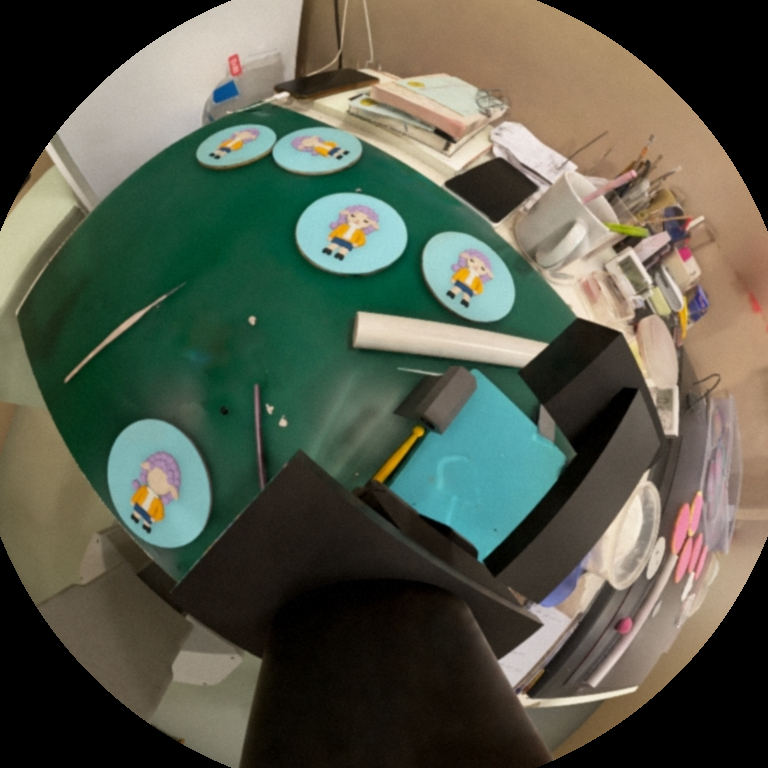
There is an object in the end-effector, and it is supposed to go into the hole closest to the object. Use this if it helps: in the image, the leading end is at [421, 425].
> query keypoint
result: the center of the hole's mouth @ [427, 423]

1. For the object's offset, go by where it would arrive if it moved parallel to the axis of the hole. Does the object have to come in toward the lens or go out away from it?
in
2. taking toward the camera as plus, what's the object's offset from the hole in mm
-4.5 mm
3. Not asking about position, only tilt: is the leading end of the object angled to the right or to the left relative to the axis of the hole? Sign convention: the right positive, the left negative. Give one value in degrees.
0
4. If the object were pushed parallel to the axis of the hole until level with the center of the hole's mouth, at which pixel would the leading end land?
[424, 423]
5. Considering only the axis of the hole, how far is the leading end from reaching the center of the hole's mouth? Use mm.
2.3 mm
